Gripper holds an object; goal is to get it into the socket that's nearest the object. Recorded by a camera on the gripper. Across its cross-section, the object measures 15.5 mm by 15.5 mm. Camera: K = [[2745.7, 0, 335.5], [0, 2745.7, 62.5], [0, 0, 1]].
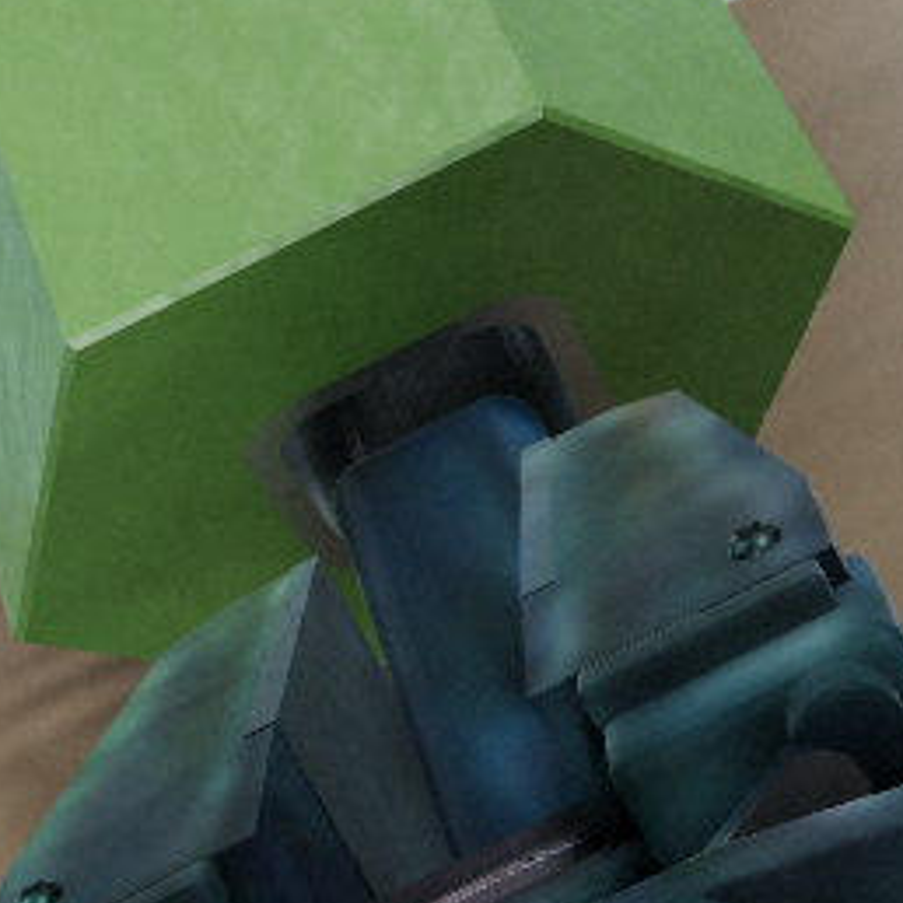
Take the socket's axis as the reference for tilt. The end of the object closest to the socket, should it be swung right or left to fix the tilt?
It should be swung left.

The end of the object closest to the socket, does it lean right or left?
It leans right.

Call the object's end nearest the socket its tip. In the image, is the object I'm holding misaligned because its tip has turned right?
Yes

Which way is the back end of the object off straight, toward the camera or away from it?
Toward the camera, by 6°.

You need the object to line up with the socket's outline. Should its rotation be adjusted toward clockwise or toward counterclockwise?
It should be adjusted toward clockwise.

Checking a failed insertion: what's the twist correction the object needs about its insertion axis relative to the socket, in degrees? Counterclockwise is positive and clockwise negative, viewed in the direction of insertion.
-3°

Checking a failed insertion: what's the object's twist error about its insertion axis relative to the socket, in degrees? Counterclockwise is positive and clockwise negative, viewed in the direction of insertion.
3°
